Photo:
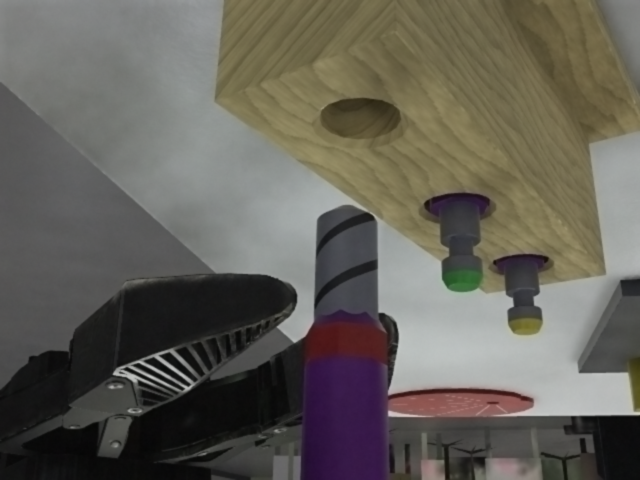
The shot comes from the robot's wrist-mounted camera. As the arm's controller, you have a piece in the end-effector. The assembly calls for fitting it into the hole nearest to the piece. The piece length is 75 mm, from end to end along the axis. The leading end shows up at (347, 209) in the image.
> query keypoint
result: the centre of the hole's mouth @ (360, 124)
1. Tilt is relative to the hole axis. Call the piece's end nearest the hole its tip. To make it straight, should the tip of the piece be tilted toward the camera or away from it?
The tip should be tilted 3.4° toward the camera.
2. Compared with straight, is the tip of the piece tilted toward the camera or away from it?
The tip is tilted 3.4° away from the camera.
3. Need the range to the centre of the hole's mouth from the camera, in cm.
14.5 cm
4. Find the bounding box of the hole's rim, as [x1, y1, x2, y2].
[314, 99, 405, 147]
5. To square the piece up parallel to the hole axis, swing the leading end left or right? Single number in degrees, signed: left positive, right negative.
-0.1
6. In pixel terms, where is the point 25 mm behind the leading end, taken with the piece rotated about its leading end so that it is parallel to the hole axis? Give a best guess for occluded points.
(345, 331)
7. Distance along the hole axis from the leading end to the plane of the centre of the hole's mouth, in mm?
17.1 mm
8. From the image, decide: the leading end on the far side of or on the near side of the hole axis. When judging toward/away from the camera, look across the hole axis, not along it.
far side
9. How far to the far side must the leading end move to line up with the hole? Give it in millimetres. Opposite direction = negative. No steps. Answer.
-3.9
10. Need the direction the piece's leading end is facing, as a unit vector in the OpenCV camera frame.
[0.03, -0.90, 0.43]
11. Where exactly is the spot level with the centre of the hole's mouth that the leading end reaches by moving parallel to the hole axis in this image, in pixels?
(348, 134)
